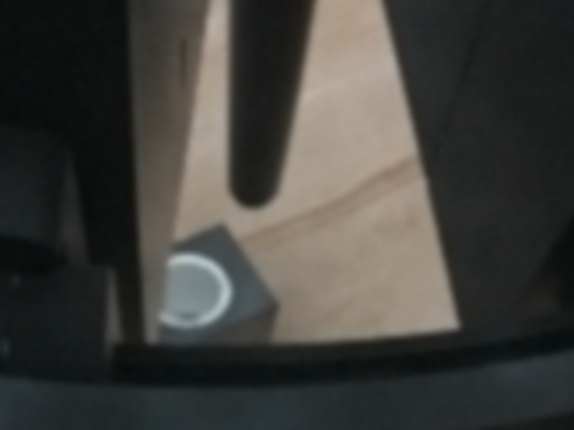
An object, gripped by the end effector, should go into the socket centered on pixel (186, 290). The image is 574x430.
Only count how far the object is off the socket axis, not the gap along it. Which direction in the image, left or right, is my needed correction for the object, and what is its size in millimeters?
Left, 11 mm
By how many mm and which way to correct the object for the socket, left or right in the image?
11 mm left
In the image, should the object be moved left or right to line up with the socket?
Left
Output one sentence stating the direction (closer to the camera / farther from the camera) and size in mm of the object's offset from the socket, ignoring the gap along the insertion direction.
The object is 17 mm farther from the camera.
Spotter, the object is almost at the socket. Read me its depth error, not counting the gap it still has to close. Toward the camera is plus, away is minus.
-17 mm
